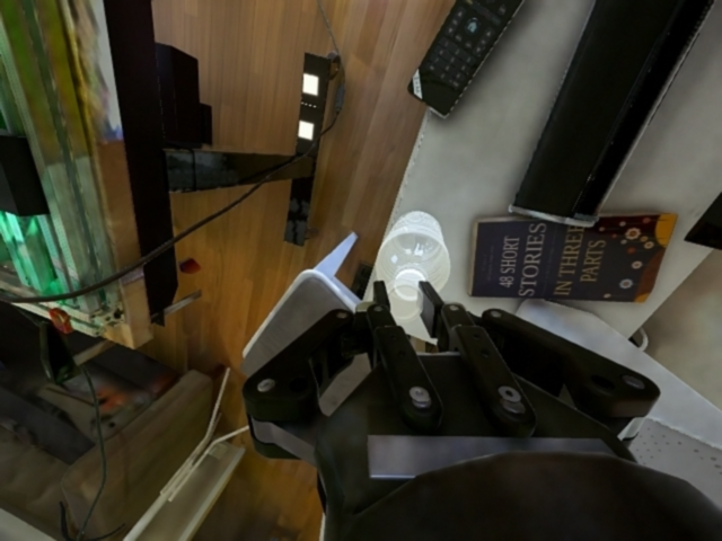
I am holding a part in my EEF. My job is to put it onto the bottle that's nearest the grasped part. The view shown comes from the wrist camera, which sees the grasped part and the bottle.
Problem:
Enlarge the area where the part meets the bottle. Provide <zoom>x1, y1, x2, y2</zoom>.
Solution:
<zoom>330, 220, 450, 340</zoom>
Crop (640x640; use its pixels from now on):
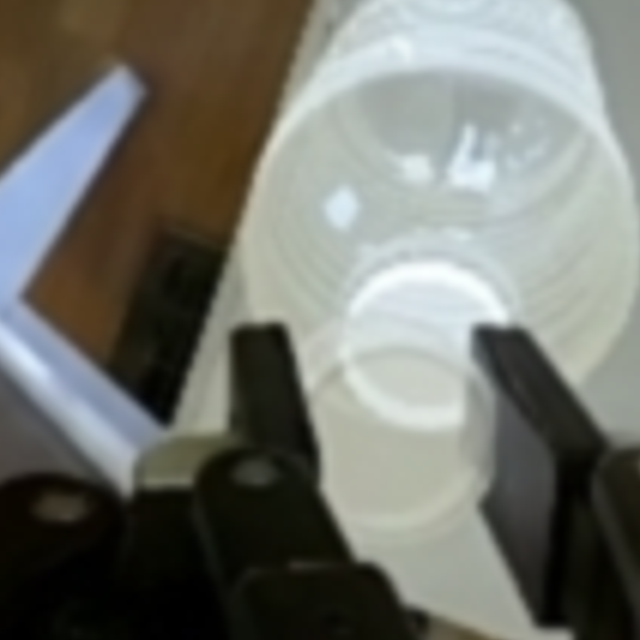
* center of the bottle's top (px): x=423, y=355
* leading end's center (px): x=376, y=416
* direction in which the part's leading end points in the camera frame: [-0.02, -0.18, 0.98]
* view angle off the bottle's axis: 24°
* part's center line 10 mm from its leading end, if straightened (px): x=369, y=453
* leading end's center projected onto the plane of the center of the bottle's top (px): x=381, y=390
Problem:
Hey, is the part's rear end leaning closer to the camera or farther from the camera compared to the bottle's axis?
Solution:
closer
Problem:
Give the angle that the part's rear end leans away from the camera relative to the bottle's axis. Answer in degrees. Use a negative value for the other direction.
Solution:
-12
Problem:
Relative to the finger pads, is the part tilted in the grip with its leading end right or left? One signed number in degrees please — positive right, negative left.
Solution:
0
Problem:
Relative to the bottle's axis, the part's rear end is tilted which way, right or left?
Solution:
right
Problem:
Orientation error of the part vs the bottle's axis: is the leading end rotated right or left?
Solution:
left
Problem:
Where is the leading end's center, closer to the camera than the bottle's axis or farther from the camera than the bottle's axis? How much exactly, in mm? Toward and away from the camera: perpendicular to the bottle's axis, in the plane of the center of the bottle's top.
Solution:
farther, 6.0 mm
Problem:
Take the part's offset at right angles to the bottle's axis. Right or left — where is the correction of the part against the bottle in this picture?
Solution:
Right
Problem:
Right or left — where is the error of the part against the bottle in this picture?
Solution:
Left
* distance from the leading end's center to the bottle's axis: 7.7 mm
